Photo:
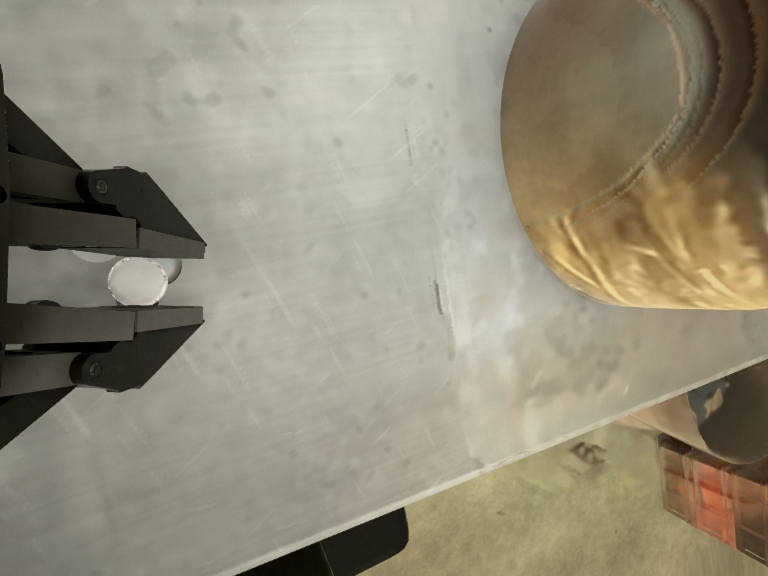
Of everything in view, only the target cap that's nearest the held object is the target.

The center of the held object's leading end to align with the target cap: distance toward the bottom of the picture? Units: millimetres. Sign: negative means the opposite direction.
-6.1

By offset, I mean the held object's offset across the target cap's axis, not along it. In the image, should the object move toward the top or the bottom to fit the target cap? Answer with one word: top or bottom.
top

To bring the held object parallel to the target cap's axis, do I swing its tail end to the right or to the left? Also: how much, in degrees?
Unclear from this view: probably between 20 degrees left and 12 degrees right. A closer look or another angle would help.

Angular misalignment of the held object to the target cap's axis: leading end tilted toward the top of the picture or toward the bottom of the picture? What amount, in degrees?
Unclear from this view: probably between 12 degrees up and 24 degrees down. I'd look again from closer, or from another side.
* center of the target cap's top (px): (156,264)
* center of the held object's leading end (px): (138,281)
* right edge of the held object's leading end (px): (167,280)
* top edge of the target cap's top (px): (155,241)

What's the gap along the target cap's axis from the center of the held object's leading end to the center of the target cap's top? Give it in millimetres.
Unclear from nearly end-on: about 6 to 27 mm. A side view would settle it.
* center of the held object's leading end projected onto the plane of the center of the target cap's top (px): (147,278)
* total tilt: 6 degrees
